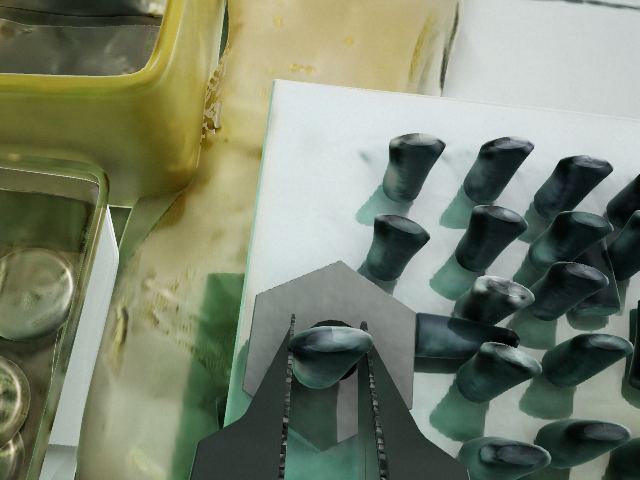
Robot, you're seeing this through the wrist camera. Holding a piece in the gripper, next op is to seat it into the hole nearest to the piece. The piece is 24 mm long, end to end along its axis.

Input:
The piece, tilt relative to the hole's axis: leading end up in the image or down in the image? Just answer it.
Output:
up
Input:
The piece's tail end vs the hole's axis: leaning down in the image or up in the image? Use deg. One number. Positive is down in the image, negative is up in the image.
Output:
2
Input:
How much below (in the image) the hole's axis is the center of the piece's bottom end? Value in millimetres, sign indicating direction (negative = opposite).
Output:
3.0
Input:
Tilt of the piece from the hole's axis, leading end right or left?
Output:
left
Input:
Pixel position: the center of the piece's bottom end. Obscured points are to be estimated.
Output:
(317, 361)
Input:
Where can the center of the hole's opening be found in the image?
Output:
(332, 349)
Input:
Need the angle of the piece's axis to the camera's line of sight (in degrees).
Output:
9°
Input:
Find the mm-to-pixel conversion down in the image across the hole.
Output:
4.7
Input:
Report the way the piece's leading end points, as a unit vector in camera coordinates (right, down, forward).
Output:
[-0.10, 0.33, 0.94]
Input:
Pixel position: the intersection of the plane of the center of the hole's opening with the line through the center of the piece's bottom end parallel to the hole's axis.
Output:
(317, 363)
